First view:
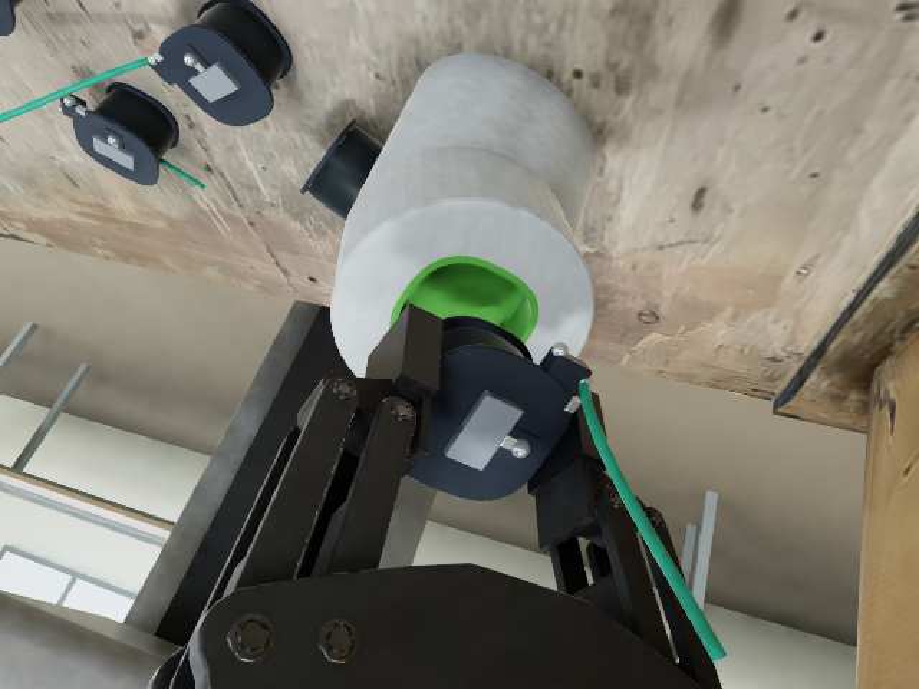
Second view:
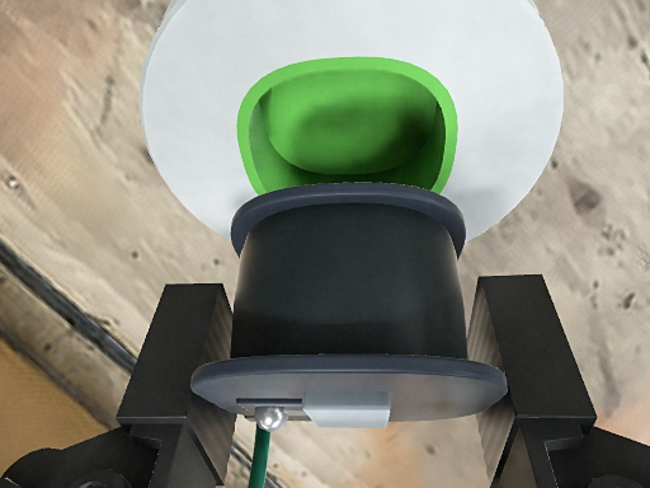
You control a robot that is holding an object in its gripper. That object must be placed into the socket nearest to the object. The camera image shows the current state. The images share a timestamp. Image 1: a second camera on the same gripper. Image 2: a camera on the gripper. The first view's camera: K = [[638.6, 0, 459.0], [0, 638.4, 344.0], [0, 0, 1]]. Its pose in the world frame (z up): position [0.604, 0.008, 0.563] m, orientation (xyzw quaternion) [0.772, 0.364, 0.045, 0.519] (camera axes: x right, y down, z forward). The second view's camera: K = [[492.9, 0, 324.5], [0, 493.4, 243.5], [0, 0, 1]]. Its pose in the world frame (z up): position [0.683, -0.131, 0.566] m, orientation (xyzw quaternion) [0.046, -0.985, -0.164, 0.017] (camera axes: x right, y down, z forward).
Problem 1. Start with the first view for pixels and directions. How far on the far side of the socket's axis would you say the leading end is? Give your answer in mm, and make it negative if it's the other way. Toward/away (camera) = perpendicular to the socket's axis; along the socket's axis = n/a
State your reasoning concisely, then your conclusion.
The first view: leading end at (463, 378), socket at (464, 321)
The second view: leading end at (347, 243), socket at (346, 155)
Let g be the gap along the axis, d the offset away from the first view's camera, and s the offset to the right in the first view
s ≈ -1.8 mm
In the first view it looks 13.5 mm out along the axis: 0.57 g + 0.82 d + 0.01 s = 13.5
In the second view it looks 12.1 mm out along the axis: 0.66 g - 0.56 d + 0.5 s = 12.1
Solving: g = 21.2 mm, d = 1.8 mm
Final answer: +1.8
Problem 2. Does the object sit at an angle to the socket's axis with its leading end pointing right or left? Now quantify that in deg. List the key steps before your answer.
Leading end at (463, 378)
50 mm back along its center line: (518, 523)
If it were straight, that would be at (484, 562)
The difference has a component of 38.5 px right
At about 5.85 px/mm, that's 38.5 / 5.85 = 6.6 mm
Its back end leans asin(6.6 / 50) = 8° that way, so its leading end points left
Final answer: left, 8°
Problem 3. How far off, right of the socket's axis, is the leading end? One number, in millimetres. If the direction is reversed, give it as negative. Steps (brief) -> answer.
Leading end at (463, 378), socket at (464, 321)
Gap along the axis ≈ 21.2 mm
Pushed straight in, it lands at (458, 327)
Its miss has a component of 6.8 px left
Scale that way ≈ 3.81 px/mm
Offset = 6.8 / 3.81 = 1.8 mm
Final answer: -1.8
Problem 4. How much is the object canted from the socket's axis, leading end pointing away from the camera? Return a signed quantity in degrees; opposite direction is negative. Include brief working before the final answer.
If it were straight, the object would be seen about 40° from end-on
It's seen about 31° from end-on
Its back end leans 40 - 31 = 9° towards the camera, so its leading end points away from the camera
Final answer: +9
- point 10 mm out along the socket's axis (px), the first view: (467, 344)
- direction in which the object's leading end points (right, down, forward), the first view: [-0.18, -0.44, 0.88]
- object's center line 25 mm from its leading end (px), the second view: (348, 434)
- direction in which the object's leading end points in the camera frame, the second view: [0.02, -0.89, 0.45]
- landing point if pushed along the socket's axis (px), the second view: (348, 144)
